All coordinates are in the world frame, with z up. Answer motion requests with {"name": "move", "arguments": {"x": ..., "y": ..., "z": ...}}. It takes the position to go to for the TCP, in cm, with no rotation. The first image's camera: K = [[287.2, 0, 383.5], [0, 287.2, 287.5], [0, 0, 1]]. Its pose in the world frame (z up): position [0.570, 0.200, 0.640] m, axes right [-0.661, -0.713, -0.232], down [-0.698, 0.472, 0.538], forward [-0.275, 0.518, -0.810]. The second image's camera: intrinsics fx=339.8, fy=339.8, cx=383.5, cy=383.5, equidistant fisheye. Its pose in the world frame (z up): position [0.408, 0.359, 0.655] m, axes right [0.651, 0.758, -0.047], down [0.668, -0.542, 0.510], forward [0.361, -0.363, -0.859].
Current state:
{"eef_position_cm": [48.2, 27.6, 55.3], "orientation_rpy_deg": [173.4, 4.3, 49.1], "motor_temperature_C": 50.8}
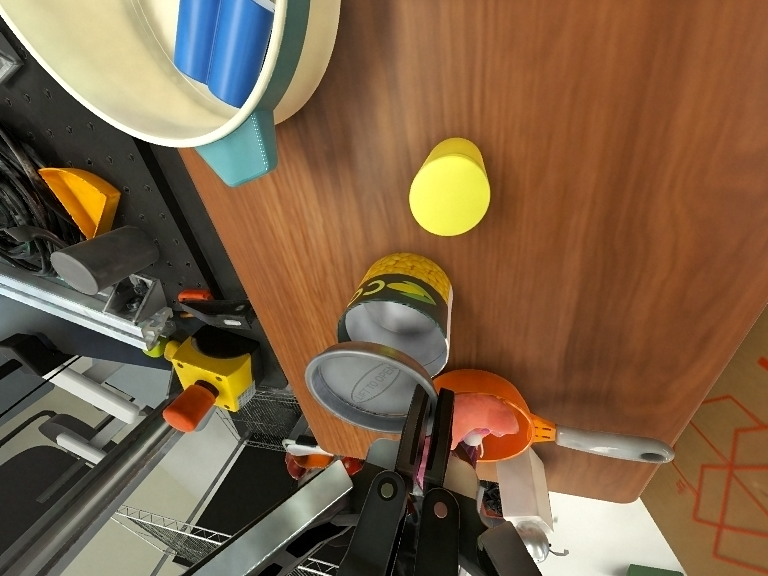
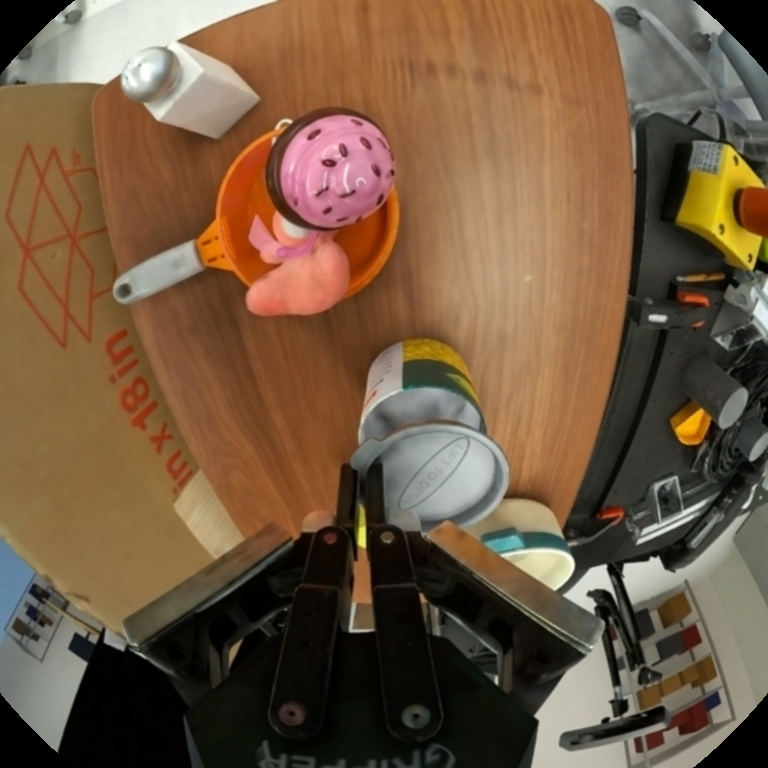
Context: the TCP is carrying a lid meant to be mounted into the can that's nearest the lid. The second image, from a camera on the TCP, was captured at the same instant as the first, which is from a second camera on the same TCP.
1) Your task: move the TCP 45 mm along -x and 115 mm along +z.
{"name": "move", "arguments": {"x": 43.7, "y": 27.6, "z": 66.8}}
